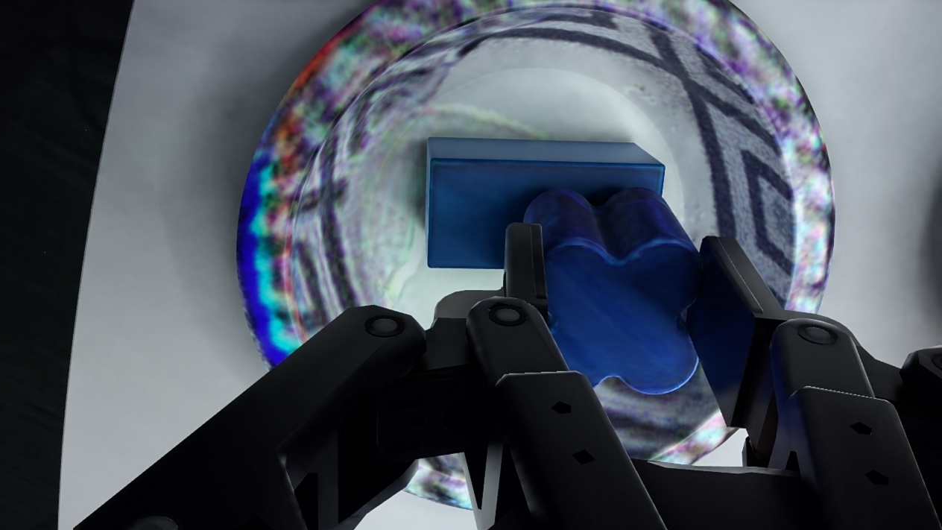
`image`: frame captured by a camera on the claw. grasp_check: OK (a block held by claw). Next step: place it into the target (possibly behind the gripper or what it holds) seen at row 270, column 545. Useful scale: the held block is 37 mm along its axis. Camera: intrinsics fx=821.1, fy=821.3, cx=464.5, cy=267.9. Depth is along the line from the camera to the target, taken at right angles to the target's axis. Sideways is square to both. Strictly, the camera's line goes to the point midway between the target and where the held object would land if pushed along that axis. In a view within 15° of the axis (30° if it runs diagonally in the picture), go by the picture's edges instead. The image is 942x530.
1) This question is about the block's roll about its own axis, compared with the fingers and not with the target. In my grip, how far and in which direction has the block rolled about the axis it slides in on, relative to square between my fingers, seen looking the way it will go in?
5.7° counterclockwise
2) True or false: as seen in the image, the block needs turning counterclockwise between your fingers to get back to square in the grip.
False
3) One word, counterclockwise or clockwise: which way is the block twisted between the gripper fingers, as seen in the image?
counterclockwise
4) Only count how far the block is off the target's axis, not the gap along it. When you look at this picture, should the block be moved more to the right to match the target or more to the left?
left
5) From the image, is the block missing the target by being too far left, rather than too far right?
No
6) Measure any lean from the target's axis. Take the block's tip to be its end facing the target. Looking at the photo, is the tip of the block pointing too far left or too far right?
It's pointing too far right.
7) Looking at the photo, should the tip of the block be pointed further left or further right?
It should be pointed further left.
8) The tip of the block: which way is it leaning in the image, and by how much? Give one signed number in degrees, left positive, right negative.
-6.2°
